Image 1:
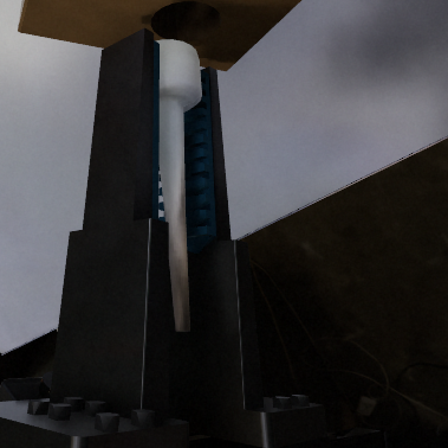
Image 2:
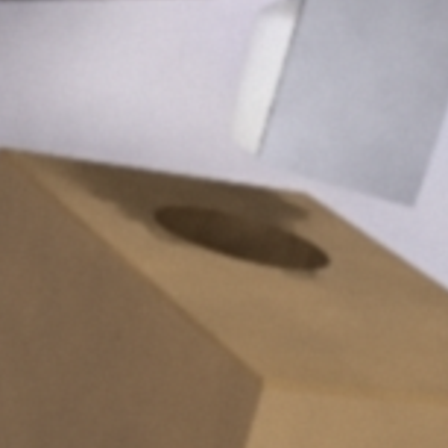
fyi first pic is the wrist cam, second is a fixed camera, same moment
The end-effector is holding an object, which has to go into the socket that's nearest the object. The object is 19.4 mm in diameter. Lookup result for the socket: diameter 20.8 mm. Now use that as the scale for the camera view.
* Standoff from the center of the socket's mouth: 11.9 mm
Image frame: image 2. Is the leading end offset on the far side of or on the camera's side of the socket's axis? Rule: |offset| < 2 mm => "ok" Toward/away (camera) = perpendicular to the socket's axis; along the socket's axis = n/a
Camera's side
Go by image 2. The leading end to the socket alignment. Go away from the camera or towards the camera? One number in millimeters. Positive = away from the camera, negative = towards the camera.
3.5
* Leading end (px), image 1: (164, 58)
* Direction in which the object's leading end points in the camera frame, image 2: [-0.18, 0.88, 0.44]
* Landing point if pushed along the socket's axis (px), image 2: (286, 257)
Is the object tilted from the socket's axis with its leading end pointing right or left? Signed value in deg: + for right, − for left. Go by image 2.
3
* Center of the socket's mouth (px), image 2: (241, 237)
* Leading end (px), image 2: (315, 152)
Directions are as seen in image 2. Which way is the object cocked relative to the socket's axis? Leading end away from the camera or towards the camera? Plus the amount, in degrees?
0 deg
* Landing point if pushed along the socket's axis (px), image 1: (164, 24)
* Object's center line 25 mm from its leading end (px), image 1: (170, 138)
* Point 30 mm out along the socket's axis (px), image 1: (189, 115)
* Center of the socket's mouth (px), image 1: (185, 22)
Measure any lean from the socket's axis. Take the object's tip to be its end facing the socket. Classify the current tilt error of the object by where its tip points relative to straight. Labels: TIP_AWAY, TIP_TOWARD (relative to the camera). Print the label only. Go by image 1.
TIP_AWAY
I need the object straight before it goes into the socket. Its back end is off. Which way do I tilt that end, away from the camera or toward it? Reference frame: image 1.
Away from the camera.
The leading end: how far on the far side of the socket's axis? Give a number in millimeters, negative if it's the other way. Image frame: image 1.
0.3
